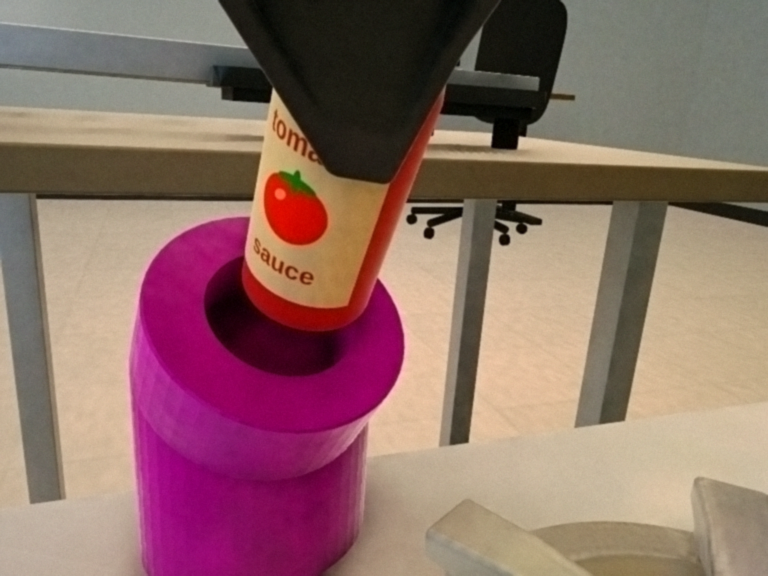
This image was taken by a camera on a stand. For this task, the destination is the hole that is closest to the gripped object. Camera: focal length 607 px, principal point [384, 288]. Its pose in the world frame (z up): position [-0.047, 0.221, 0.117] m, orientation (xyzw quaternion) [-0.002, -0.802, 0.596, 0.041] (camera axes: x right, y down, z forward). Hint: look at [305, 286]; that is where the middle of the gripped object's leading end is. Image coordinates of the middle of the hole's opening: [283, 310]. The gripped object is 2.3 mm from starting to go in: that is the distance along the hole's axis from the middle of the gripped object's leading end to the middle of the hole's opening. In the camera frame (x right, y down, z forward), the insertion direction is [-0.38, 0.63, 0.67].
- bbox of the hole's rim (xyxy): [204, 252, 355, 376]
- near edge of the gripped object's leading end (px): [286, 329]
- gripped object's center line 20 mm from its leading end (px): [323, 222]
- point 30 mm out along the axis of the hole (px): [323, 220]
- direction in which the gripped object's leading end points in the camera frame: [-0.28, 0.71, 0.65]
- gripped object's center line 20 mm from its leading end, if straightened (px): [332, 229]
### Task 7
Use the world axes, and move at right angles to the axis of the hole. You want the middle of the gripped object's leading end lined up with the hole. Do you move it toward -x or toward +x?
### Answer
+x
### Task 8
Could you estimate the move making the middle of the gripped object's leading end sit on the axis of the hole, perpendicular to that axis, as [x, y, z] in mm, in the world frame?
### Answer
[4.1, 6.8, -2.5]
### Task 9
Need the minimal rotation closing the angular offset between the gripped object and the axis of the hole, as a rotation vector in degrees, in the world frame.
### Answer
[-4, -6, 2]
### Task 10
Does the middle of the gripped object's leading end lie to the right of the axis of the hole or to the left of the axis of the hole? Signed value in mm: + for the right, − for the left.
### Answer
2.5
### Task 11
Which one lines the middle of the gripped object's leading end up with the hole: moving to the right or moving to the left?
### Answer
left
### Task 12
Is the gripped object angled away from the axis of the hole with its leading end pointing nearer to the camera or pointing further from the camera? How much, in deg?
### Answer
2.5° nearer
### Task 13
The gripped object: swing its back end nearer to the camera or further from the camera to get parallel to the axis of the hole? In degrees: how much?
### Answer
2.5° nearer
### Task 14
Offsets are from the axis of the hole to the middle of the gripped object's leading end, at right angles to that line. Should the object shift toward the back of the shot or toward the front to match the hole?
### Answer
Toward the front
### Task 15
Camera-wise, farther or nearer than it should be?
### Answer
Farther
